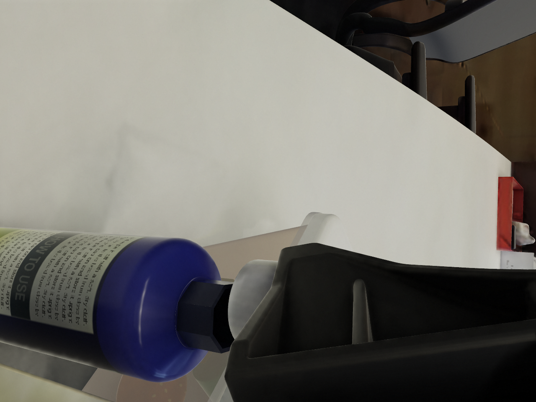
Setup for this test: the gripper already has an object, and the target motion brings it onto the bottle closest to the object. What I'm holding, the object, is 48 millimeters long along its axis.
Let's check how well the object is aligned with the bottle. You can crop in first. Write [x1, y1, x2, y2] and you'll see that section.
[120, 190, 320, 390]
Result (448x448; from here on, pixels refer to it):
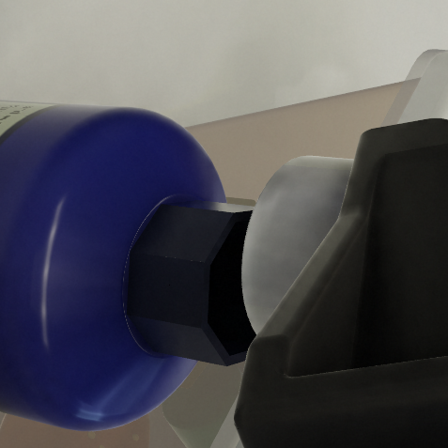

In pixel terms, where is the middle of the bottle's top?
(248, 286)

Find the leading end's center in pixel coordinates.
(296, 252)

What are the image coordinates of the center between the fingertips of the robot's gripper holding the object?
(426, 206)

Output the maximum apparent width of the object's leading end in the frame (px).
198

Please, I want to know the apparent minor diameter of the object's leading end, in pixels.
103

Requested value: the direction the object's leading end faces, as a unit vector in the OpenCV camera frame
[-0.85, -0.02, 0.52]

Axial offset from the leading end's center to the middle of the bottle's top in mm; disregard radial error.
5.4 mm

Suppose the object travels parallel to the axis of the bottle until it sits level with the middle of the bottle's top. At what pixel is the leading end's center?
(267, 248)

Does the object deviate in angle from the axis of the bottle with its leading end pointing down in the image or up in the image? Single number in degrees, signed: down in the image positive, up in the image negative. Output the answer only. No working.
0

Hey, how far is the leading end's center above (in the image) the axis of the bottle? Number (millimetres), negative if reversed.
5.8

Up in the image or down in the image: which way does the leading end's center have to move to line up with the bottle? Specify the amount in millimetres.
5.8 mm down

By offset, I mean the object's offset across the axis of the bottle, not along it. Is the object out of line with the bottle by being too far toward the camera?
No

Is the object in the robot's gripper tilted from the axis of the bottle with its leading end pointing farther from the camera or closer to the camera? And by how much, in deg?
0°
